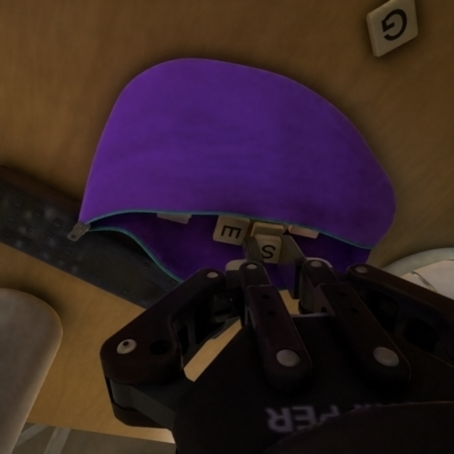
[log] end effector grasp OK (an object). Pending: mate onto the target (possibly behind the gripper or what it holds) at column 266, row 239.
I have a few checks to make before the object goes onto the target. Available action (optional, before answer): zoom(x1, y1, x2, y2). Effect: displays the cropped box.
zoom(210, 190, 310, 290)
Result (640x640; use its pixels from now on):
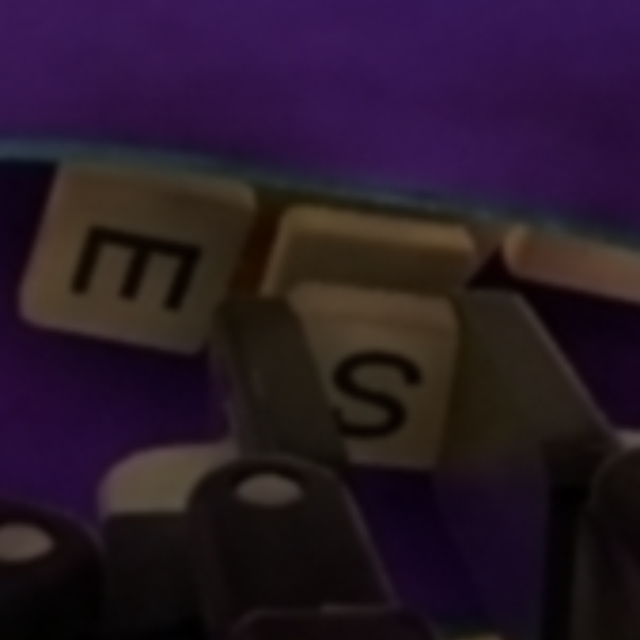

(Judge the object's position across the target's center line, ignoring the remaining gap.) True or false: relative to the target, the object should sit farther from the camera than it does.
False

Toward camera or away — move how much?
1.1 mm toward the camera.

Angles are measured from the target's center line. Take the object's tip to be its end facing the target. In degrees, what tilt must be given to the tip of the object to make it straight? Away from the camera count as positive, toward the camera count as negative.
+3.4°

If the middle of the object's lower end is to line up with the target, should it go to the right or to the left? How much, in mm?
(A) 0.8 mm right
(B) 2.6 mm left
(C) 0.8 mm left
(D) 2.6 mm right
A

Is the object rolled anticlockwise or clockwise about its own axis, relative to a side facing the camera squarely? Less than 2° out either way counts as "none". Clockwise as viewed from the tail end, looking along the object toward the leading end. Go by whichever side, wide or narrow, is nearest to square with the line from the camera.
Clockwise
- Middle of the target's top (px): x=361, y=318
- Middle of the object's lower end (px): x=363, y=362
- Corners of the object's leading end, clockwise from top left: x=293, y=277, x=487, y=300, x=428, y=440, x=245, y=421
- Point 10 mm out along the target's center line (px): x=378, y=383
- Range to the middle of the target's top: 17.8 cm

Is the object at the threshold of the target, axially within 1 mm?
No
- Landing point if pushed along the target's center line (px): x=355, y=328
